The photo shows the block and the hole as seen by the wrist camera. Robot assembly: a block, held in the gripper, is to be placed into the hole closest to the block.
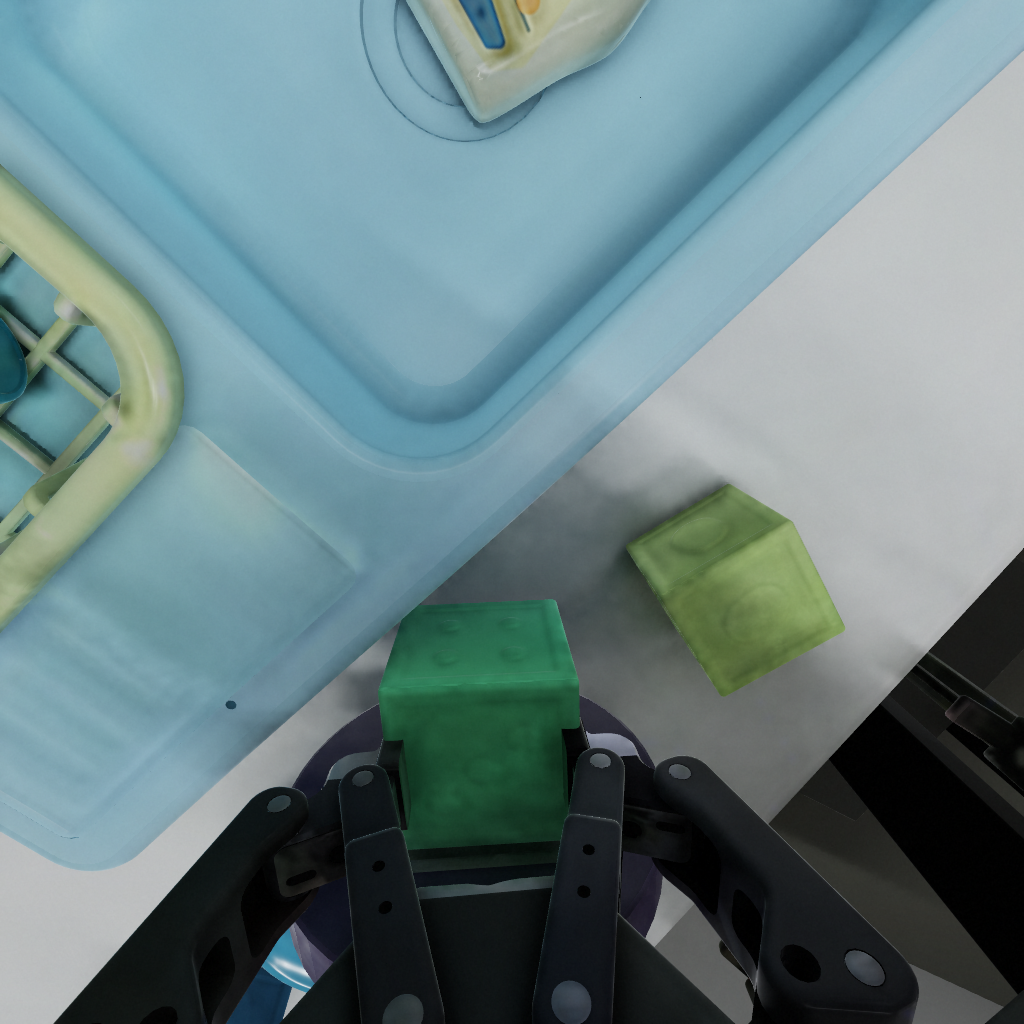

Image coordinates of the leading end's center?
[489, 780]
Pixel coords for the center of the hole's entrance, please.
[473, 783]
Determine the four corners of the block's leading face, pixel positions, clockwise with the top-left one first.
[418, 733], [558, 726], [581, 842], [396, 853]
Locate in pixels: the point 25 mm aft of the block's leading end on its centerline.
[486, 717]
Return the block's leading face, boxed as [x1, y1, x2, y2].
[396, 726, 581, 853]
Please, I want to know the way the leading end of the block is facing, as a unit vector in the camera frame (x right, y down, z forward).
[0.03, 0.96, 0.26]
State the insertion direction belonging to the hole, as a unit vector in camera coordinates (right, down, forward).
[0.04, 0.95, 0.31]
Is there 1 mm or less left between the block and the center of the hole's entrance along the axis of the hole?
No
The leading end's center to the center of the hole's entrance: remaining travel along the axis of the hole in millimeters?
5 mm
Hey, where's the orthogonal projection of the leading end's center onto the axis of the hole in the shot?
[473, 773]
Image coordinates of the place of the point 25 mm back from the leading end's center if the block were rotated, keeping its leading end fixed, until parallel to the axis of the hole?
[485, 719]
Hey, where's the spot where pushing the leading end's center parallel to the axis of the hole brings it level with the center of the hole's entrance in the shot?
[490, 791]
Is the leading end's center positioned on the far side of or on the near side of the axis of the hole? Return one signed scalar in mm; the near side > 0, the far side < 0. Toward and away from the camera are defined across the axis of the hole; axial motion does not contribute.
4
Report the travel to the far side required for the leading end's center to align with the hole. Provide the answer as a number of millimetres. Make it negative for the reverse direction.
4
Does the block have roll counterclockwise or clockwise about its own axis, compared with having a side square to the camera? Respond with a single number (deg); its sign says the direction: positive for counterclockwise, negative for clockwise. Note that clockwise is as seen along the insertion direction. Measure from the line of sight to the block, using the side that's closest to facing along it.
-2
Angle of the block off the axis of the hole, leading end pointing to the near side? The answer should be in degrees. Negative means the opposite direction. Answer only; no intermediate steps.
3
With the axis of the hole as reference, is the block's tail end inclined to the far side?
Yes
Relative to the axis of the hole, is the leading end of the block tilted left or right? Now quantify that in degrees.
Left, 1°
